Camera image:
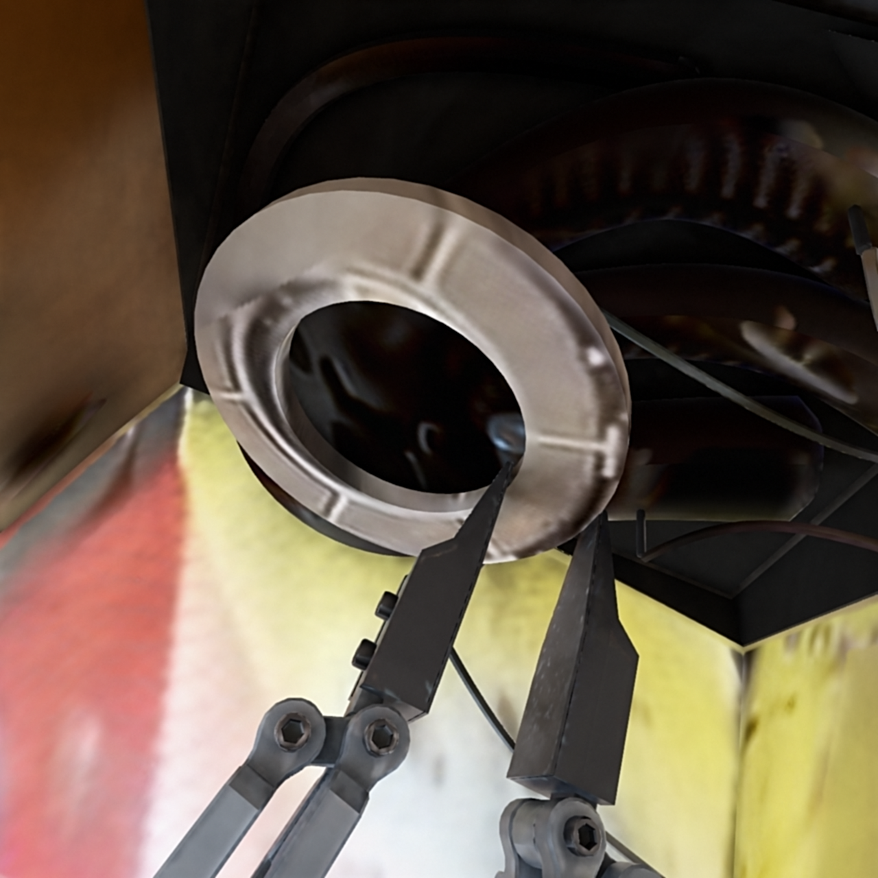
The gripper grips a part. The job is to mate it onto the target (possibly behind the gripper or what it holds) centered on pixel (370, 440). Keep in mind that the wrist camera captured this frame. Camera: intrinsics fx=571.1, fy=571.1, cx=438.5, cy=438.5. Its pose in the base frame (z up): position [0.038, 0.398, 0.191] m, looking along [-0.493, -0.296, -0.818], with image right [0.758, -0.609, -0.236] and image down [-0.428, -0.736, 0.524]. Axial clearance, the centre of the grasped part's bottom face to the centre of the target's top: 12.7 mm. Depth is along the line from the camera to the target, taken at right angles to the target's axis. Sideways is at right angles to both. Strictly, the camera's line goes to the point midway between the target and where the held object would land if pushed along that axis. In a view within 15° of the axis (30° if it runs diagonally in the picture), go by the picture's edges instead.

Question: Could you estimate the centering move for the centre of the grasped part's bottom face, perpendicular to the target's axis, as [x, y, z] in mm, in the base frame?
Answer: [-24.3, -6.9, 0.0]
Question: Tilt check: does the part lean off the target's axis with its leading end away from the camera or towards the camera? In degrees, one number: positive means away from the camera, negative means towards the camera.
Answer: -11.0
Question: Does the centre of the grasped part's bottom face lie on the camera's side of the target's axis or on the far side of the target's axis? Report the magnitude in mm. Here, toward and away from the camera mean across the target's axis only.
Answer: Camera's side, 25 mm
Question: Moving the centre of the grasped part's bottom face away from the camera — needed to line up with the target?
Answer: Yes
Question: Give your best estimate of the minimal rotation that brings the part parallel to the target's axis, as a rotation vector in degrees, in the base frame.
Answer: [-5, 10, 0]
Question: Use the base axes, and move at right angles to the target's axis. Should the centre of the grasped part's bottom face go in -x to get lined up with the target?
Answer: Yes
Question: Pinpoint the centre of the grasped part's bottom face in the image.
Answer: (405, 403)
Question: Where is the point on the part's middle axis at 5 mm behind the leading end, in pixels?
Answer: (397, 416)
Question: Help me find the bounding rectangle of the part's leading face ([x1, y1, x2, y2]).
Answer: [211, 178, 631, 544]
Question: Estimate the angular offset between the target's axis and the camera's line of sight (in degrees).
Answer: 38.4 degrees
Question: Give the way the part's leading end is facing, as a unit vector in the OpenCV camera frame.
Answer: [0.32, -0.65, 0.69]
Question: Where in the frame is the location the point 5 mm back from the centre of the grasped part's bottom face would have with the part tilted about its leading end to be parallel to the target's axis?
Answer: (399, 413)
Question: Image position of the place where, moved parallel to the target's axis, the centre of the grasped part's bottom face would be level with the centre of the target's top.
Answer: (419, 380)
